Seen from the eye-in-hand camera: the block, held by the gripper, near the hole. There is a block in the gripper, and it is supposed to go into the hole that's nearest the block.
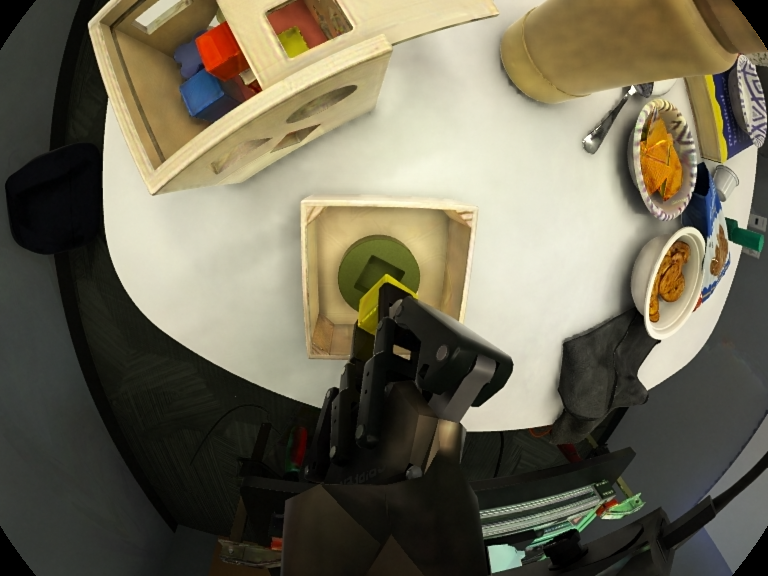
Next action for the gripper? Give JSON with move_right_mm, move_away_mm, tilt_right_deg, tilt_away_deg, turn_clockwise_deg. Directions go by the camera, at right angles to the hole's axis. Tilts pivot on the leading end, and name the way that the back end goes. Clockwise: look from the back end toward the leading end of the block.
{"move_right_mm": -4.0, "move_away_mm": 5.0, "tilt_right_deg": 7, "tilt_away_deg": -13, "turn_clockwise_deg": -10}

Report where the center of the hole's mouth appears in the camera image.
(379, 279)

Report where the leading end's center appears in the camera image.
(388, 297)

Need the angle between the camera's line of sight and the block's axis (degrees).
37.2

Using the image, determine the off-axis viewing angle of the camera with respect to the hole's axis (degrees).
19.8

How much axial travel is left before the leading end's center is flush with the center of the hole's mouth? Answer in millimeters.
Can't tell exactly from this far: roughly 46 to 74 mm. A closer look would help.

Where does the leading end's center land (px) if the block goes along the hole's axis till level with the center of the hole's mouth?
(382, 273)

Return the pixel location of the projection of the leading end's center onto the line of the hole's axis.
(384, 305)

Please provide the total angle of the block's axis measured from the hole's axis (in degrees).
15.0
